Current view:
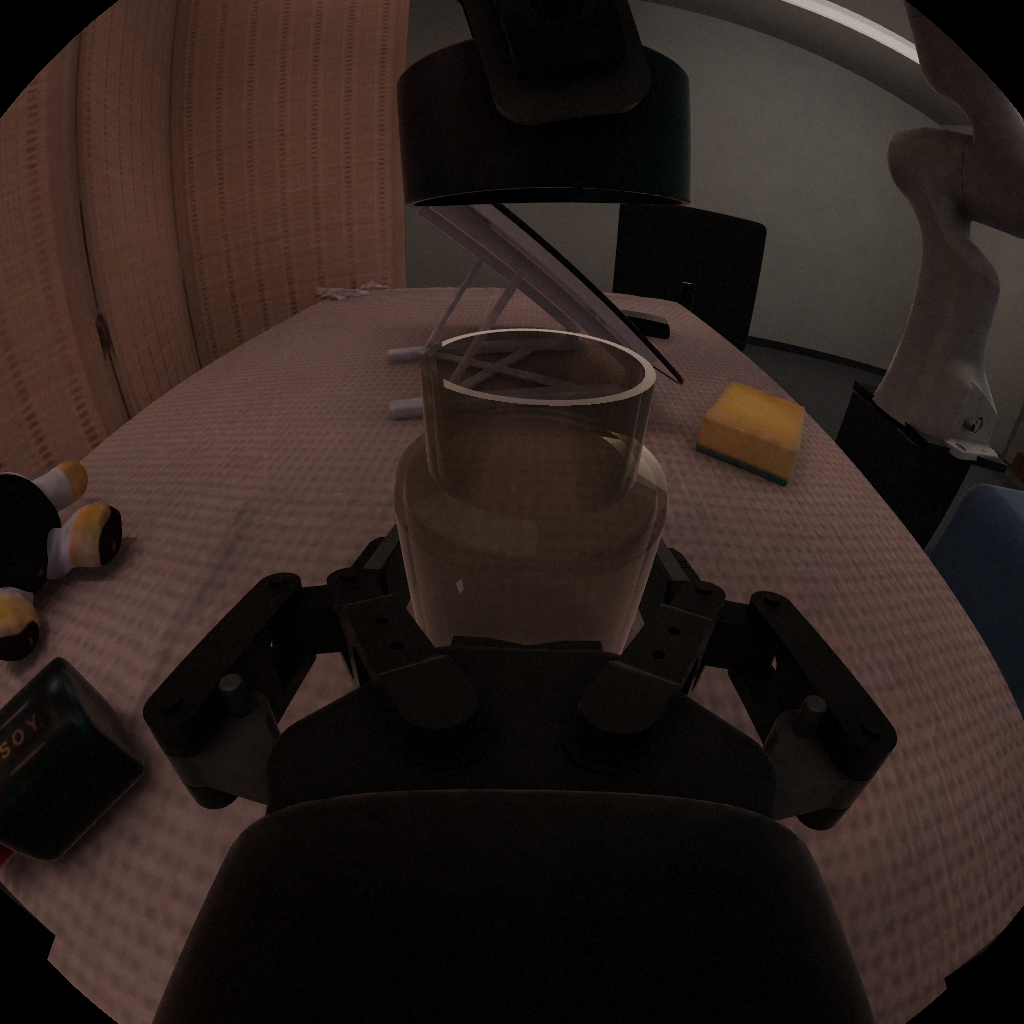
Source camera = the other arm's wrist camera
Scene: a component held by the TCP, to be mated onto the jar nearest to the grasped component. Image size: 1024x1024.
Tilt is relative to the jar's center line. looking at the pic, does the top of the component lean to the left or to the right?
left

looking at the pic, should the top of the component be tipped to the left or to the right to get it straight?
right

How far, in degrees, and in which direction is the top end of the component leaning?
4° to the left
